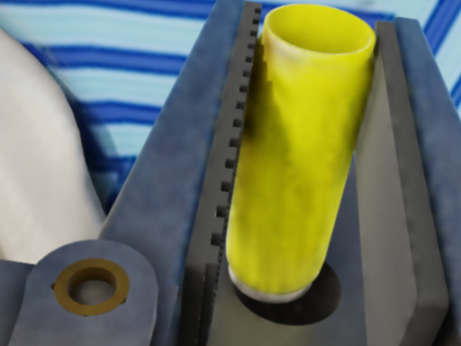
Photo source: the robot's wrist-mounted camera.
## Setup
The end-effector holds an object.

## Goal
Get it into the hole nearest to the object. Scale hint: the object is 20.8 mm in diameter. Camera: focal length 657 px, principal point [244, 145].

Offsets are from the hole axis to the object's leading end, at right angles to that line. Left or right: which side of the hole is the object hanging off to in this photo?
left

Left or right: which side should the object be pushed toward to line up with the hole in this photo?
right

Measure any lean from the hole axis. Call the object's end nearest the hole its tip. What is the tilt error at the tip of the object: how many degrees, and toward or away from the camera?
4° away from the camera

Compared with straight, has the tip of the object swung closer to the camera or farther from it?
farther

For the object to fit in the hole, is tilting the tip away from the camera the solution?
No

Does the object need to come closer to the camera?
Yes.

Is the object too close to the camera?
No.

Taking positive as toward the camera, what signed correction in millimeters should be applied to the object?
+1.7 mm
